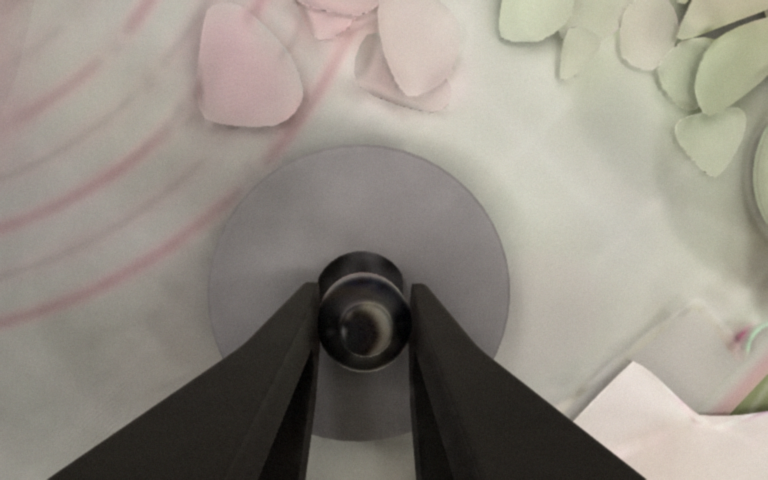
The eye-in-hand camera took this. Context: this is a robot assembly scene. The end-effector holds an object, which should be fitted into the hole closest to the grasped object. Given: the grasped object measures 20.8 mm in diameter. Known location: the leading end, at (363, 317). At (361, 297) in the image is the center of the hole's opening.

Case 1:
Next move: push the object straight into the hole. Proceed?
No. Swing the object's rear end 10 degrees toward the bottom of the picture, pivoting on its leading end. Shift the object 3.7 mm toward the top of the picture. Then push it straight in.
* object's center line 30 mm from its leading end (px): (366, 329)
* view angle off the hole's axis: 12 degrees
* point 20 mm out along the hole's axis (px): (362, 318)
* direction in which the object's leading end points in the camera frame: [-0.06, 0.07, 1.00]
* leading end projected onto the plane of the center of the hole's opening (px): (363, 312)
